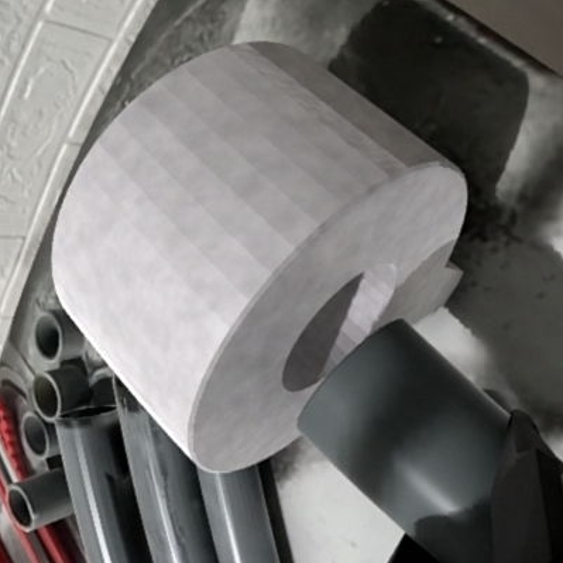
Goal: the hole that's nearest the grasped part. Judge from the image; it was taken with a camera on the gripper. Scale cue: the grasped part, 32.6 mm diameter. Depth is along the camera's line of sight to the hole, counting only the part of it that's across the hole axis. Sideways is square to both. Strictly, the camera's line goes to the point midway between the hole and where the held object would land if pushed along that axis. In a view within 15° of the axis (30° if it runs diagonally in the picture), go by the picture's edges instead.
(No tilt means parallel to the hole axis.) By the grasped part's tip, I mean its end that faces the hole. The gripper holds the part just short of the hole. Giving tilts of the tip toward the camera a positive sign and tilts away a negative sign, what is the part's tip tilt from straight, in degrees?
+5°

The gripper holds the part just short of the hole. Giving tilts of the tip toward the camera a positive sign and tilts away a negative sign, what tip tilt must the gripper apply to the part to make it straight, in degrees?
-5°

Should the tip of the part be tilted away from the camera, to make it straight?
Yes

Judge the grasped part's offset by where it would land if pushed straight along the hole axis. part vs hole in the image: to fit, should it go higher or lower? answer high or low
high

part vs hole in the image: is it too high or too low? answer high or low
low

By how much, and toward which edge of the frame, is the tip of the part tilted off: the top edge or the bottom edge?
2° toward the top edge

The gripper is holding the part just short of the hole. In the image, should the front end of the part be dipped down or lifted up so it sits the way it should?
down
